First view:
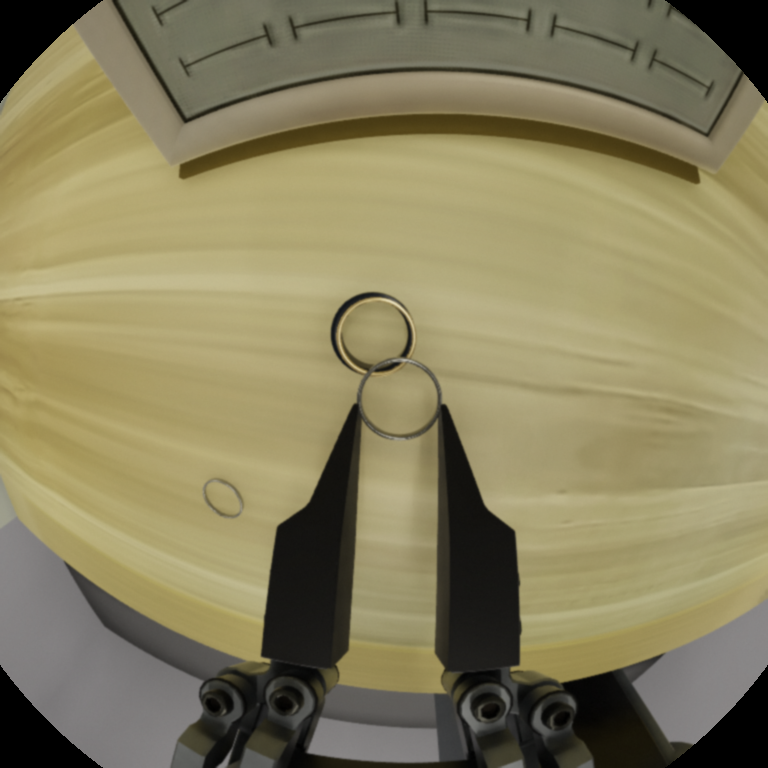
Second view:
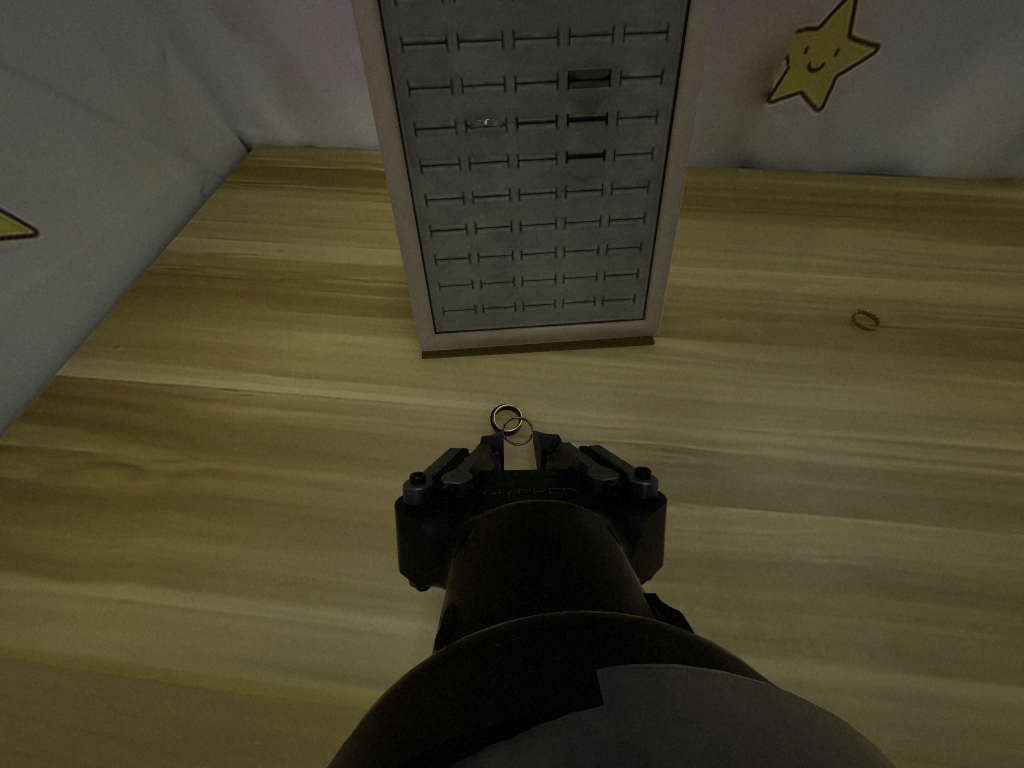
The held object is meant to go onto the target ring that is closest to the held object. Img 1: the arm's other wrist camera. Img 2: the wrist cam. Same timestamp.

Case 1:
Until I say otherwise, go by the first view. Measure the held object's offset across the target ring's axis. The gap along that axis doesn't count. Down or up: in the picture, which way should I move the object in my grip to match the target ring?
up
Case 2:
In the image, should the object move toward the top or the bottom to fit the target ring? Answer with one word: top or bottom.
top
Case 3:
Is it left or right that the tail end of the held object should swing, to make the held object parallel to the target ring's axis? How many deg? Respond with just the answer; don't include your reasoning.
Left, 1°
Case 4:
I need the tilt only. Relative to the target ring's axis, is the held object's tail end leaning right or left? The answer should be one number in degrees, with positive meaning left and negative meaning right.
-1
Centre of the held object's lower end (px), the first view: [399, 398]
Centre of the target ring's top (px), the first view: [375, 337]
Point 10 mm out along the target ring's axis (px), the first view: [371, 342]
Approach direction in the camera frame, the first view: [0.07, -0.26, 0.96]
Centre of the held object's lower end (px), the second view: [517, 431]
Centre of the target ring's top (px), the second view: [507, 417]
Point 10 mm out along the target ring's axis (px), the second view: [507, 411]
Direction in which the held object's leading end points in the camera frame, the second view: [-0.01, 0.54, 0.84]
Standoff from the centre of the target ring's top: 7 mm
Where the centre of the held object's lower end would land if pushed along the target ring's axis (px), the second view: [517, 435]
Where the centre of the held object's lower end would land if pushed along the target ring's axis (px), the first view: [400, 390]
